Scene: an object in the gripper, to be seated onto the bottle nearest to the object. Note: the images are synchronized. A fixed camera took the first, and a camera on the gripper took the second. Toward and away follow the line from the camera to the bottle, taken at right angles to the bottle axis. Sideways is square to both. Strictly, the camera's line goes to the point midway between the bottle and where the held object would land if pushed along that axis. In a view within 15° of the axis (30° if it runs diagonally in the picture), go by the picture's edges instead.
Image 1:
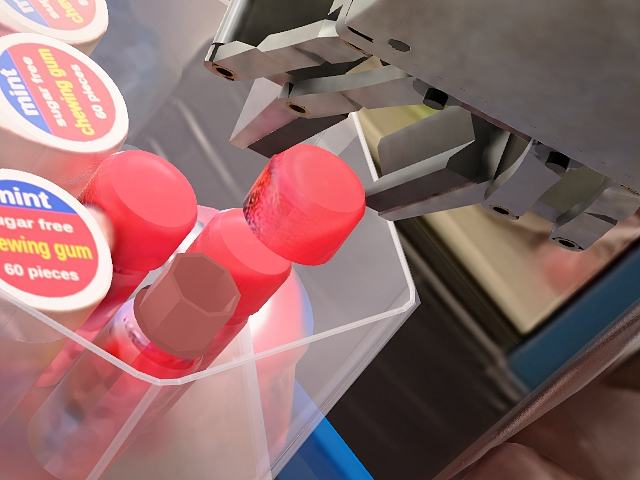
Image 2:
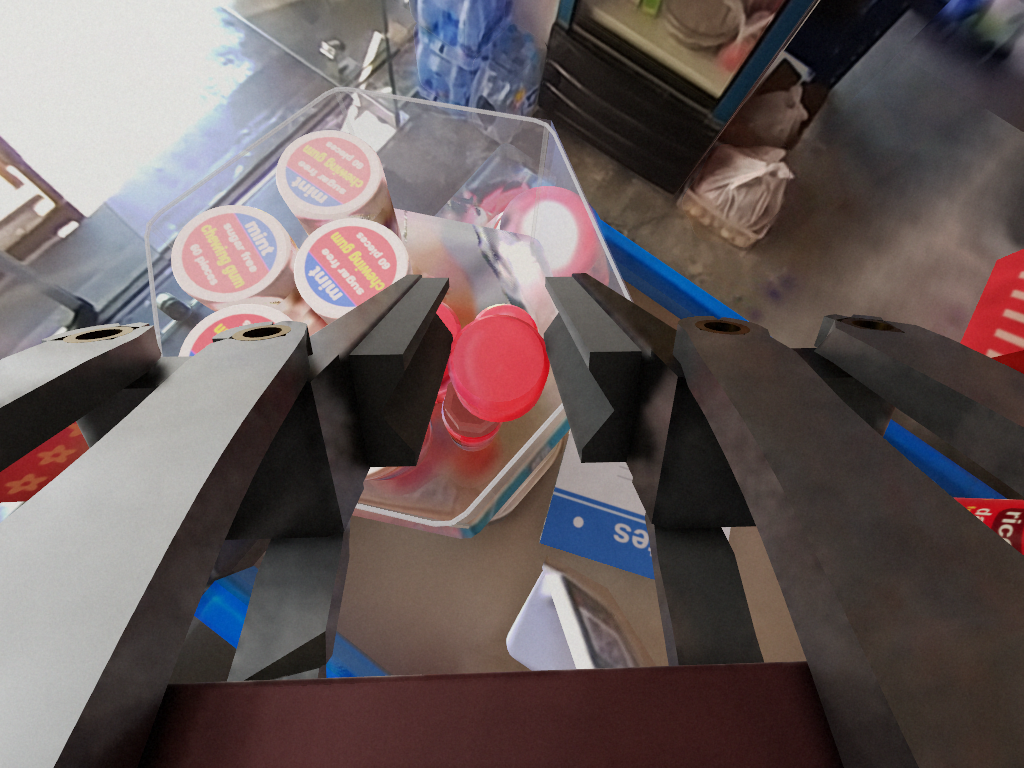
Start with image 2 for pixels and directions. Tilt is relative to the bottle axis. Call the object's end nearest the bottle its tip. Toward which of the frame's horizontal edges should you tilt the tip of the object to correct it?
Toward the top edge
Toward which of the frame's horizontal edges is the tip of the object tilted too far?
Toward the bottom edge
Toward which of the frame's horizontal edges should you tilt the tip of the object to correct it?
Toward the top edge
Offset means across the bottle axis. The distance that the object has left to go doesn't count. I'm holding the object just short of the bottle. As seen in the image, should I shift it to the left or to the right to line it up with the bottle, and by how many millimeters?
To the left, 8 mm
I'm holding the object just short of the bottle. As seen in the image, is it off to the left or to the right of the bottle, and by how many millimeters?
To the right, 8 mm
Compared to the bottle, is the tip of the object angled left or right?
Right.
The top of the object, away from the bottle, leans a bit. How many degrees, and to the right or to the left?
4° to the left
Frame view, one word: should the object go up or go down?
down
